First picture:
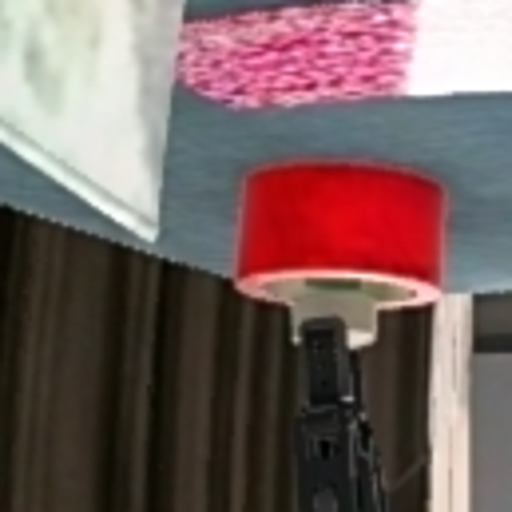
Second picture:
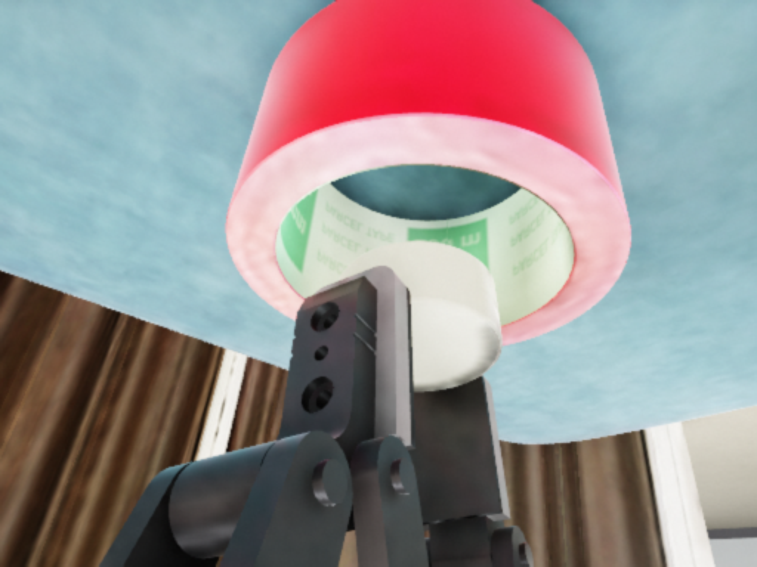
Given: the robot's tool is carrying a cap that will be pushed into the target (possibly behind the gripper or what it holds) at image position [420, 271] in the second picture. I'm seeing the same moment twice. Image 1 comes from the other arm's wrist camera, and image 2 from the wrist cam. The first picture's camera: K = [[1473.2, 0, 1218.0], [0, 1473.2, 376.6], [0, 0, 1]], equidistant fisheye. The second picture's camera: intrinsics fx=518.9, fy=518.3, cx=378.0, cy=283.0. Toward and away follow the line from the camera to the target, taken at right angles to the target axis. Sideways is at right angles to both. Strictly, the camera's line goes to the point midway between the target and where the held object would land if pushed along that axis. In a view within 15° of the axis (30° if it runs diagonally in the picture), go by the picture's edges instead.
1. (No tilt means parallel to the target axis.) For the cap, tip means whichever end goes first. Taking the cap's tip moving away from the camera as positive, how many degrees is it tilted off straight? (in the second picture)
7°
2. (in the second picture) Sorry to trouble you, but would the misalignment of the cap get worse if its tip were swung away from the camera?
Yes
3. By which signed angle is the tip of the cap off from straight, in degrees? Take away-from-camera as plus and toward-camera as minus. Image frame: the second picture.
+7°
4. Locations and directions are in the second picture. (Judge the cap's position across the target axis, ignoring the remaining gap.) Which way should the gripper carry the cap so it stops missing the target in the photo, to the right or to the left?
It should carry it to the right.
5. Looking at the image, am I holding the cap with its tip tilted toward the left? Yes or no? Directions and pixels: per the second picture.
Yes
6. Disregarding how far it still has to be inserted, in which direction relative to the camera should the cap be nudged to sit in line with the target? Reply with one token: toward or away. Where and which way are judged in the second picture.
toward
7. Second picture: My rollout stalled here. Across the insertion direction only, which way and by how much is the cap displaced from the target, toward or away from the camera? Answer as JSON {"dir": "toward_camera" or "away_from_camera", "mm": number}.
{"dir": "away_from_camera", "mm": 3}
